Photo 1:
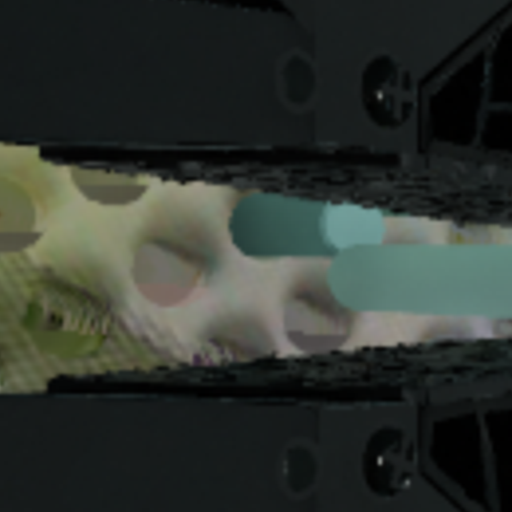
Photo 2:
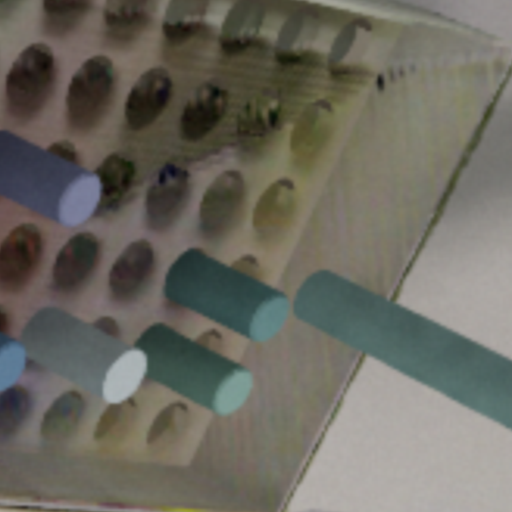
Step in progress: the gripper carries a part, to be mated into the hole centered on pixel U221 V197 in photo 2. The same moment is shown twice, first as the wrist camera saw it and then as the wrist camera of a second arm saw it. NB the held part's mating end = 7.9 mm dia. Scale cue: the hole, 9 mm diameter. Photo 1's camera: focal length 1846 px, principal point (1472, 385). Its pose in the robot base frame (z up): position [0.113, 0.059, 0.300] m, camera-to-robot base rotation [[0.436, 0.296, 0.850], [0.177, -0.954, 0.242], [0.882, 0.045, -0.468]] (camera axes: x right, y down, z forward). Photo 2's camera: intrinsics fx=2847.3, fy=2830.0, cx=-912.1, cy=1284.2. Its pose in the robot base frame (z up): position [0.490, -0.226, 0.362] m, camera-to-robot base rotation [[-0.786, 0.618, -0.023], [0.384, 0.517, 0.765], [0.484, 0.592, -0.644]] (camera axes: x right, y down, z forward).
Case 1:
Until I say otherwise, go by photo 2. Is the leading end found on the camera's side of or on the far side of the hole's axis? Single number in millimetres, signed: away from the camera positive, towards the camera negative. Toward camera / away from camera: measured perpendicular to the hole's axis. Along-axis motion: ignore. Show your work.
Photo 2: leading end at (311, 293), hole at (221, 197)
Photo 1: leading end at (358, 277), hole at (172, 271)
Let g be the gap along the axis, d the offset away from photo 2's camera, and s the offset downward in photo 2
s ≈ 6.8 mm
In photo 2 it looks 19.1 mm out along the axis: 0.8 g + 0.59 d = 19.1
In photo 1 it looks 0.1 mm across the axis (down is positive): -0.94 d - 0.33 s = 0.1
Solving: g = 25.7 mm, d = -2.5 mm
=> -2.5
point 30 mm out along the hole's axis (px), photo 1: (317, 275)
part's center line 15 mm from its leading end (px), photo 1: (439, 280)
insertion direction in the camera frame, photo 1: [-0.88, -0.04, 0.47]
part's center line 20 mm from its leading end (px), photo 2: (411, 344)
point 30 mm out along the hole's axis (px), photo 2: (367, 265)
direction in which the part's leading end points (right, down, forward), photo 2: [-0.47, -0.60, 0.64]
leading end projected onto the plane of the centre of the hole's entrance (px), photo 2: (188, 234)
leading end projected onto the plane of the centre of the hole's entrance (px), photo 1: (235, 274)
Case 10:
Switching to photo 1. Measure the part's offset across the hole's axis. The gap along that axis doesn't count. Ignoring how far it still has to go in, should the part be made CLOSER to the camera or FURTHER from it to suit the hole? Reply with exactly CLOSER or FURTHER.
CLOSER
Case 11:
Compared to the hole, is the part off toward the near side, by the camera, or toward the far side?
Toward the far side, 7.3 mm.
